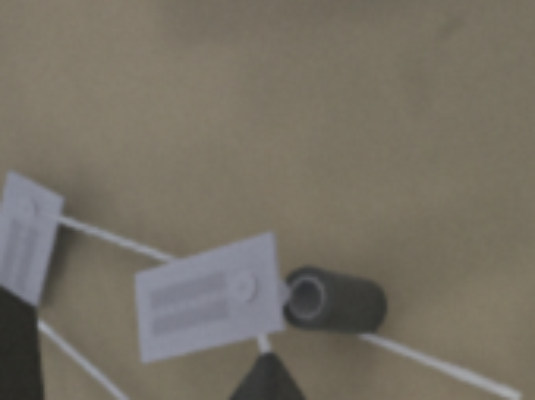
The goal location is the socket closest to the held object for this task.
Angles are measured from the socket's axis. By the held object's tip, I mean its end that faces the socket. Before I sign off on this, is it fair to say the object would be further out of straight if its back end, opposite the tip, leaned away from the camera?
Yes
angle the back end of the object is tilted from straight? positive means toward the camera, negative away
-6°
